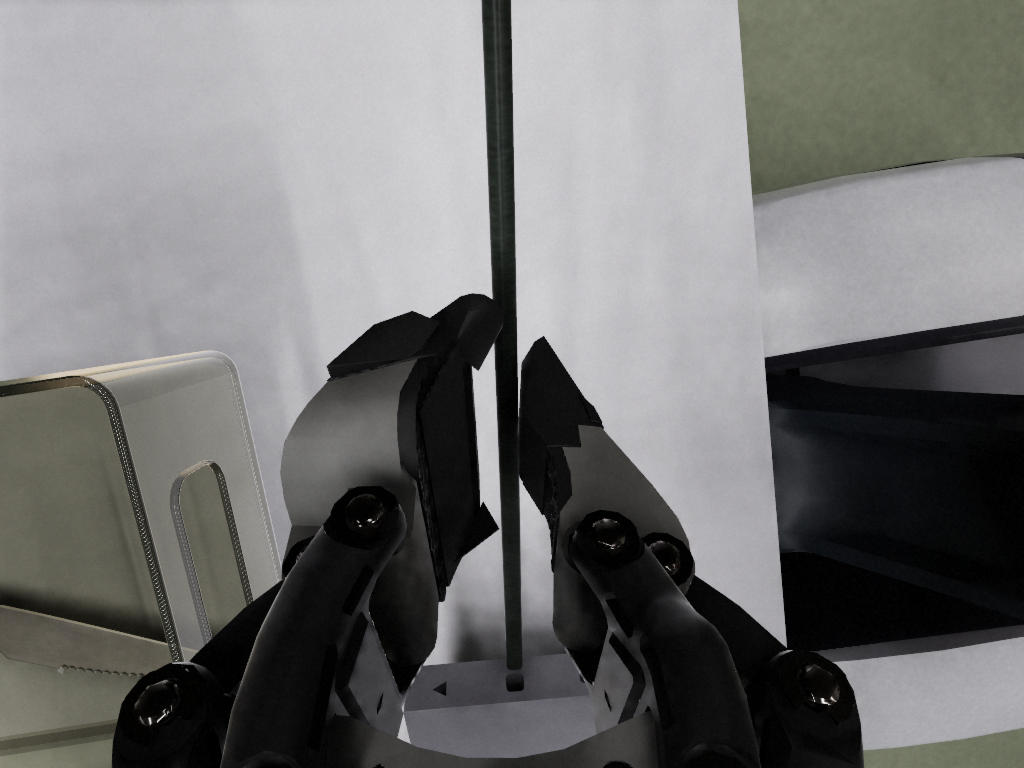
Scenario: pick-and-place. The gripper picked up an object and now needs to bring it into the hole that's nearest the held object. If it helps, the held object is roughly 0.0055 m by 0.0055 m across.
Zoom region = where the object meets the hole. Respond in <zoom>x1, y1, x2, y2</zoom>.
<zoom>460, 600, 580, 720</zoom>
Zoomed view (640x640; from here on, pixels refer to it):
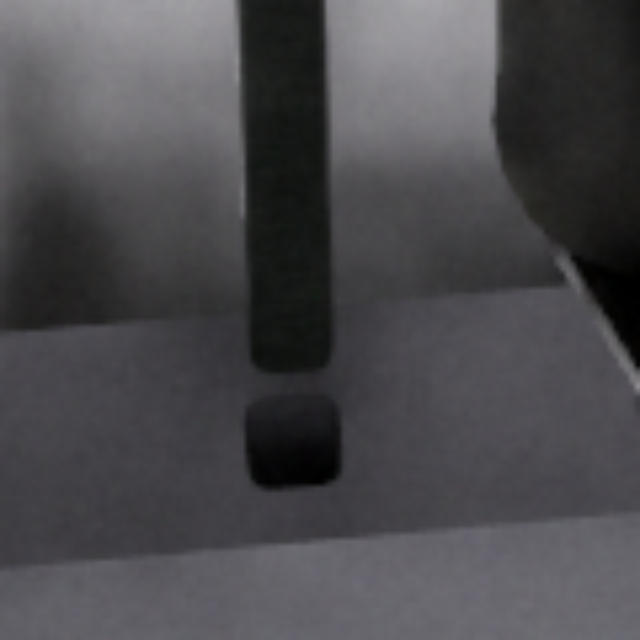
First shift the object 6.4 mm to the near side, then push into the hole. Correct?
Not yet. Tilt the object's rear end 5 degrees to the far side, pivoting on its leading end. Twist it 3 degrees counterclockwise, as seen from its rear end. Then make that move, and push it straight in.
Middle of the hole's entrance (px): (293, 440)
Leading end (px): (290, 338)
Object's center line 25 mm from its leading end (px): (285, 130)
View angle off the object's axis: 27 degrees
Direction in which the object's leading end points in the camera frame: [0.02, 0.79, 0.61]
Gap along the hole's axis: 0.6 mm
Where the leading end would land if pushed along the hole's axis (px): (291, 344)
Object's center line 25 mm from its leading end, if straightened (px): (281, 98)
